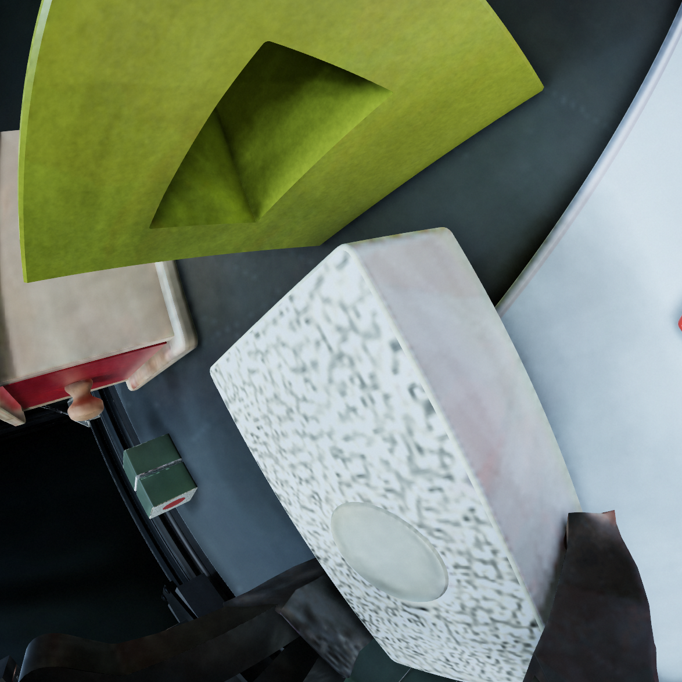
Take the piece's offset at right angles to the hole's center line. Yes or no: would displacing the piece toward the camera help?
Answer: Yes
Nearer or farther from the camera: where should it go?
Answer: nearer
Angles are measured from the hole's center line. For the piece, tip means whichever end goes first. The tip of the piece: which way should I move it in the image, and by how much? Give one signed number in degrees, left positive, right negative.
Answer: -7°
